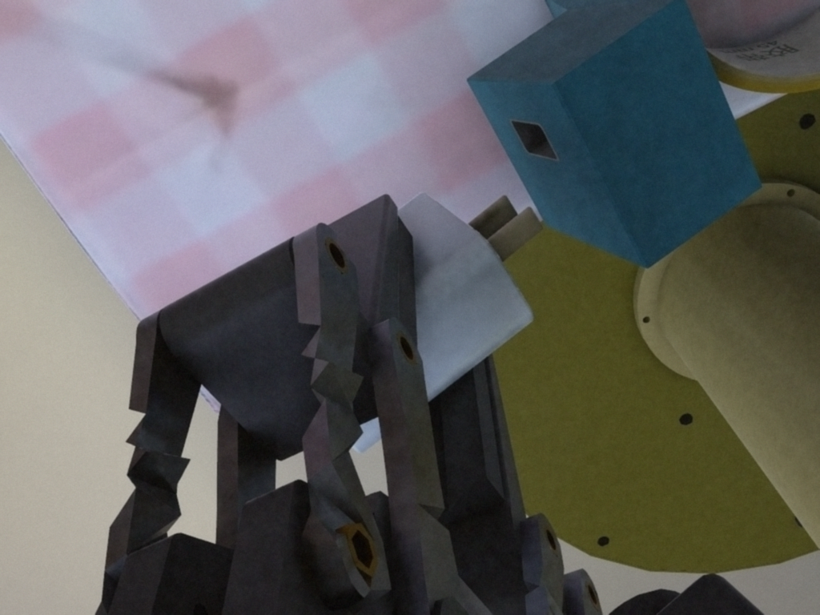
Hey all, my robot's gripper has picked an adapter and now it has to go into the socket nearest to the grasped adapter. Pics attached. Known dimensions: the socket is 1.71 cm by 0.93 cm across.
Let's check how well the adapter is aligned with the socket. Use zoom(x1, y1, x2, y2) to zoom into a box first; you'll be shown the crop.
zoom(350, 50, 680, 380)
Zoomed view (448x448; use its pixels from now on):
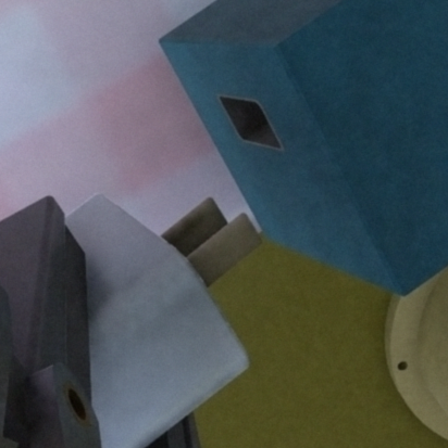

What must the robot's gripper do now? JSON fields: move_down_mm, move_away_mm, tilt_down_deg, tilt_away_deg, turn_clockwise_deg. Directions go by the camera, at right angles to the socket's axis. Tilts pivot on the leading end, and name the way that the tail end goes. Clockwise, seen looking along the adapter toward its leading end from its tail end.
{"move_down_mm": -12.7, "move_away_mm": 0.4, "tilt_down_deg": -2, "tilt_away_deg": -2, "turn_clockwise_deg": -5}

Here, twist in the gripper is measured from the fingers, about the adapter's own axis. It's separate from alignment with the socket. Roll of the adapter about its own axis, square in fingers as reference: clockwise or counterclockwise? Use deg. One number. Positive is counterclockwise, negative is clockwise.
3
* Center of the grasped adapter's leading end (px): (237, 217)
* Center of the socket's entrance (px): (249, 121)
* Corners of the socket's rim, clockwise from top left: (218, 95), (257, 102), (282, 149), (241, 139)
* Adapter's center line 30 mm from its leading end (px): (101, 320)
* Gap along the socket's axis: 11.5 mm
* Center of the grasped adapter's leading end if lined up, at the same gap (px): (196, 158)
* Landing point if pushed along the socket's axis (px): (290, 180)
